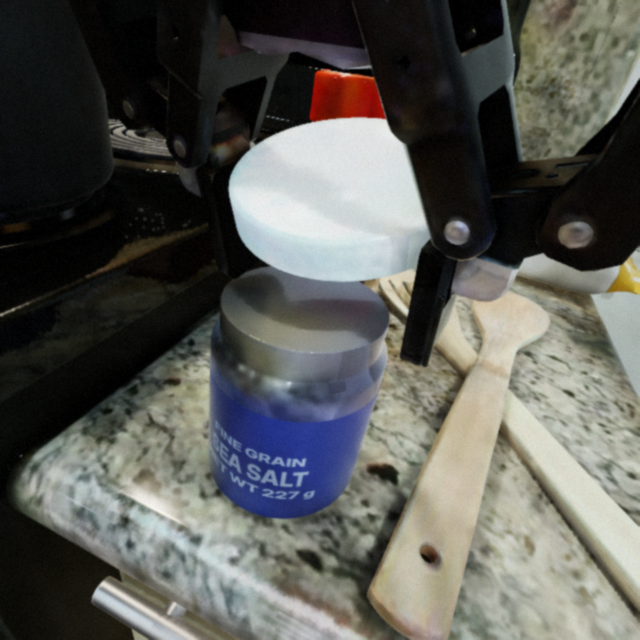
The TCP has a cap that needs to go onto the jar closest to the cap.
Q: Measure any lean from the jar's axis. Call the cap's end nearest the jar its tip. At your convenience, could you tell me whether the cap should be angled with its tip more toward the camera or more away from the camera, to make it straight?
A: Toward
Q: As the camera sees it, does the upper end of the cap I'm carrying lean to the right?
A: No
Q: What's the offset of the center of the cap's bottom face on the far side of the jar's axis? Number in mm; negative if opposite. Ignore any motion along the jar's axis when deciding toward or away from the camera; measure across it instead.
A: -2.3
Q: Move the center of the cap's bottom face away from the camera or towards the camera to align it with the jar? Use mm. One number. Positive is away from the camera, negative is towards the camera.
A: +2.3
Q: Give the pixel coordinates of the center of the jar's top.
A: (307, 300)
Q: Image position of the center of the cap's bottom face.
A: (348, 204)
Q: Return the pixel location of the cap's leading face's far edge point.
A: (349, 150)
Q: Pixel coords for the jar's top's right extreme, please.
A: (390, 314)
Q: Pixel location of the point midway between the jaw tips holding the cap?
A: (326, 310)
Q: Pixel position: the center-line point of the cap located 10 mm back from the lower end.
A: (347, 172)
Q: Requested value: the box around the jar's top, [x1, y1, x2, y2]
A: [220, 263, 390, 352]
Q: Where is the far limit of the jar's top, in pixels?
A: (314, 265)
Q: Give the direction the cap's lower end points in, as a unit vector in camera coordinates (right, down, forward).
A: [0.07, 0.65, 0.76]
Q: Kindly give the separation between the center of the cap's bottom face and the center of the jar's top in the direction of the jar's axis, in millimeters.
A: 35.5 mm
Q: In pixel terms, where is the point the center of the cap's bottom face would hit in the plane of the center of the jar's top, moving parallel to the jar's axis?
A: (329, 307)
